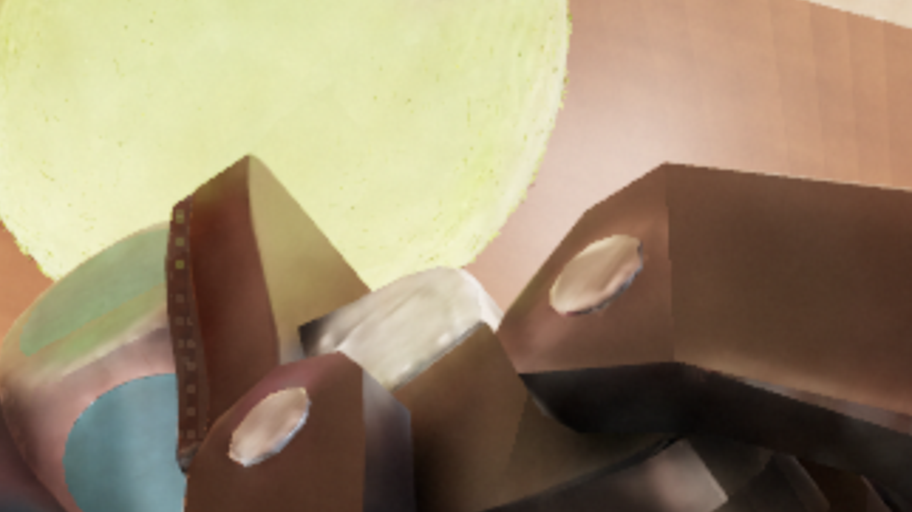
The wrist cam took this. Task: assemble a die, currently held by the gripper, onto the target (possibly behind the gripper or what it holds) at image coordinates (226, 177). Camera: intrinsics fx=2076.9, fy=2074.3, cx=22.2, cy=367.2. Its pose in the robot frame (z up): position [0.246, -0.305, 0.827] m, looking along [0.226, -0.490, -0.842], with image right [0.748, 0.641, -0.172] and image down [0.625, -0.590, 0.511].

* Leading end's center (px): (176, 326)
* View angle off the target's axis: 26°
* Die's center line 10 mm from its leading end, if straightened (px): (161, 391)
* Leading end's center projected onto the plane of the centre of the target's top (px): (213, 158)
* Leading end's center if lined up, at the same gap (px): (190, 348)
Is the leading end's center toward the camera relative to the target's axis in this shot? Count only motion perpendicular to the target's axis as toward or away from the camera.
Yes
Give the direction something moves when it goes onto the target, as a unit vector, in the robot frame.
[0.00, 0.00, -1.00]
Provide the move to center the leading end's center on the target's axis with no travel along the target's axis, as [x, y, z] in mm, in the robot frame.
[2.2, -0.7, 0.0]
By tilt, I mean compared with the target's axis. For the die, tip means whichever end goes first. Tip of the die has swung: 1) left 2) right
1
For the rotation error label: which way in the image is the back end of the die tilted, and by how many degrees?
Right, 4°
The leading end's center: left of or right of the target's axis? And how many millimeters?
2 mm left
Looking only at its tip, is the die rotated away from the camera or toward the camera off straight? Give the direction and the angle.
Away from the camera, 5°
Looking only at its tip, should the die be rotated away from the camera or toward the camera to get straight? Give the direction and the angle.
Toward the camera, 5°
